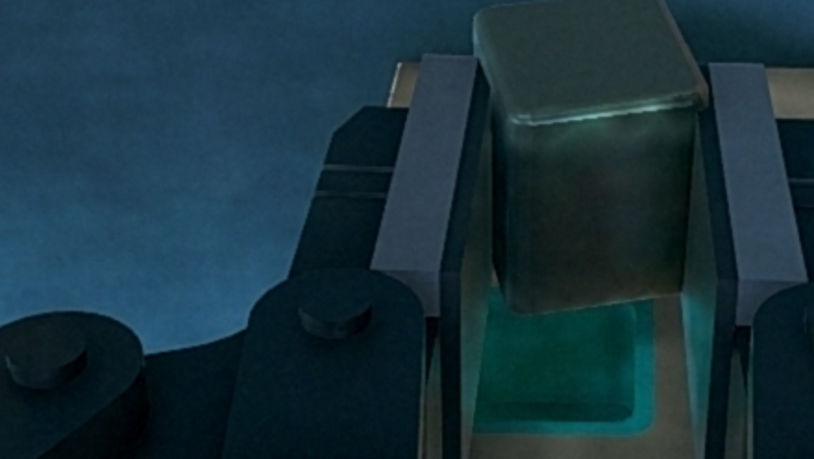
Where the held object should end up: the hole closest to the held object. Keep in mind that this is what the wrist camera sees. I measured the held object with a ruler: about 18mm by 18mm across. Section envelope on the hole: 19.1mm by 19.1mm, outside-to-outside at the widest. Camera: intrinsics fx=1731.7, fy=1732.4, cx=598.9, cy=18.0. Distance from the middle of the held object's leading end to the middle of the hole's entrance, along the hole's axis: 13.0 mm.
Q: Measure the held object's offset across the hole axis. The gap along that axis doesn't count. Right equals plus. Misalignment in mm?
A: 4 mm
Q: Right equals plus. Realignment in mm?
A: -4 mm
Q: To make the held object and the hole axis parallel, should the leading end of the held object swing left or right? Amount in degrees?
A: 1° right
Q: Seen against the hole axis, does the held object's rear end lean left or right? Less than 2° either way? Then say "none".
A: none
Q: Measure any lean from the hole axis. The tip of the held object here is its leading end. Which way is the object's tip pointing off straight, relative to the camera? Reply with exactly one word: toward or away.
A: away
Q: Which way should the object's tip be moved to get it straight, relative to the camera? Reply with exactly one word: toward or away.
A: toward
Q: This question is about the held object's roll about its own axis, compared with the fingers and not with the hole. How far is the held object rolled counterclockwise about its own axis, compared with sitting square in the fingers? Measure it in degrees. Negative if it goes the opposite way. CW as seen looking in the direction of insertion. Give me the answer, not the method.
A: 15
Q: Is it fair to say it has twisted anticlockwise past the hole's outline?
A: Yes
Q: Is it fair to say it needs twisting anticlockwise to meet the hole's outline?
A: No
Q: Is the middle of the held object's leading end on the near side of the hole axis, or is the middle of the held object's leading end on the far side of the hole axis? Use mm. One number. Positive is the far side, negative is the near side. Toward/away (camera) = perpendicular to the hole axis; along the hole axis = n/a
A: 0
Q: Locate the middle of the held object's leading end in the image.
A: (581, 246)
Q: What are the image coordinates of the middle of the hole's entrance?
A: (538, 356)
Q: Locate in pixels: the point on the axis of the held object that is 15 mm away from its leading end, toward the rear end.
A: (585, 119)
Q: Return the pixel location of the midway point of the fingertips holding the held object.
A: (589, 187)
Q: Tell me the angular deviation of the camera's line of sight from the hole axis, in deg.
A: 52
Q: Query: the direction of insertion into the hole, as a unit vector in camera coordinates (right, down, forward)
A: [0.00, 0.89, 0.46]
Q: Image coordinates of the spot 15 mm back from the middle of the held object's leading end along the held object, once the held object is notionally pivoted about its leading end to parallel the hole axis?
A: (582, 110)
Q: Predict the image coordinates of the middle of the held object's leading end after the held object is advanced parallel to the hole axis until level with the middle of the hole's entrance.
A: (581, 355)
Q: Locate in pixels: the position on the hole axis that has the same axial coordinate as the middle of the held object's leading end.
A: (536, 247)
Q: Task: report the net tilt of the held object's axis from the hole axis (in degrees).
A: 6
